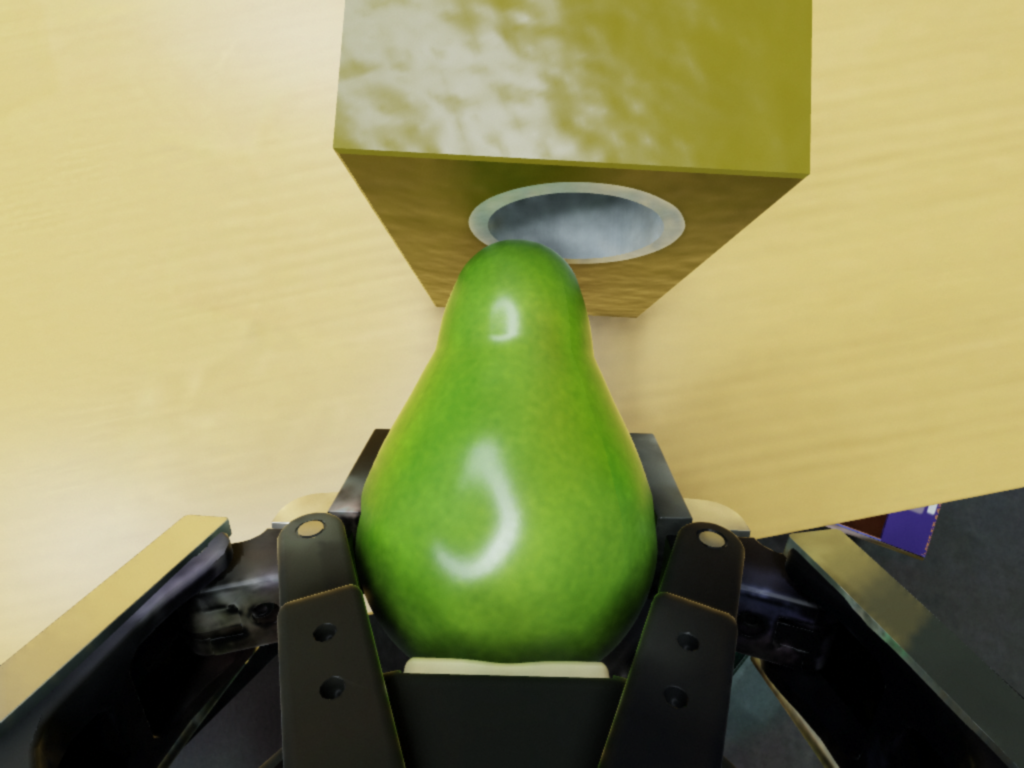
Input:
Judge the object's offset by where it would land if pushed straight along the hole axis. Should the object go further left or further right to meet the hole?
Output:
right
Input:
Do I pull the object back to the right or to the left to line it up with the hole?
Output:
right
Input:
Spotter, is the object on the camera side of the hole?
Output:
No
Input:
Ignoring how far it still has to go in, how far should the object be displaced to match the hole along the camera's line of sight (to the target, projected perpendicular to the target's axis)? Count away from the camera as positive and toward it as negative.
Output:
-10 mm
